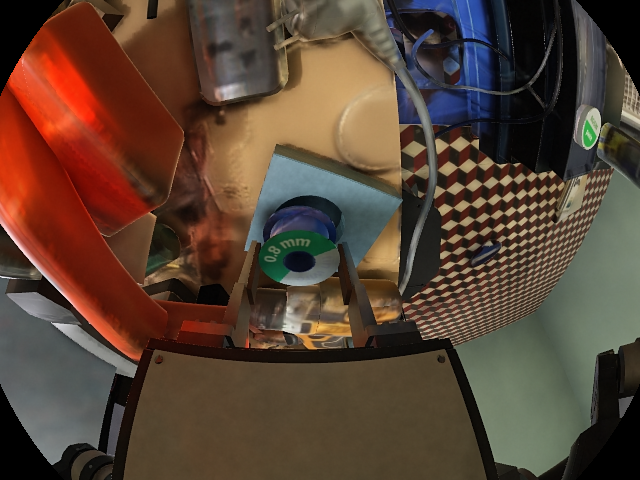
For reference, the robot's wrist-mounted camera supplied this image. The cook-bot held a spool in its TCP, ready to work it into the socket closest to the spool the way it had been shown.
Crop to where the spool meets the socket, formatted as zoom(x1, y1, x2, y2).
zoom(220, 150, 380, 310)
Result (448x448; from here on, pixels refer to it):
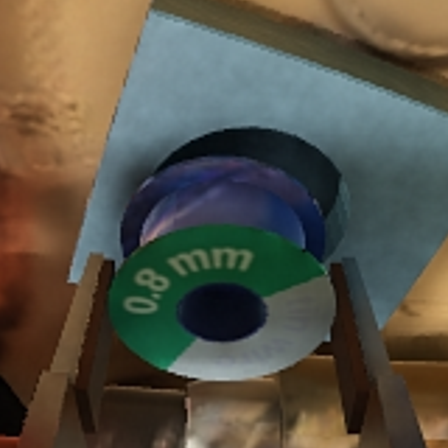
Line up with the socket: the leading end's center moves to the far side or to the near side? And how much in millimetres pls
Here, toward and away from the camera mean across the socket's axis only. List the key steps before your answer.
Leading end at (222, 239), socket at (245, 217)
Gap along the axis ≈ 6.1 mm
Pushed straight in, it lands at (222, 225)
Its miss has a component of 6.8 px to the far side
Scale that way ≈ 2.81 px/mm
Offset = 6.8 / 2.81 = 2.4 mm
So: Near side, 2.4 mm
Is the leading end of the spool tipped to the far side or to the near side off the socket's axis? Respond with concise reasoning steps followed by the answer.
Leading end at (222, 239)
20 mm back along its center line: (222, 292)
If it were straight, that would be at (224, 290)
The difference has a component of 2.9 px to the far side
At about 2.85 px/mm, that's 2.9 / 2.85 = 1.0 mm
Its rear end leans asin(1.0 / 20) = 3° that way, so its leading end points to the near side
So: Near side
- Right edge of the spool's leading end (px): (325, 236)
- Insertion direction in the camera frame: [-0.08, -0.65, 0.76]
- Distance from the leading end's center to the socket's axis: 7.1 mm
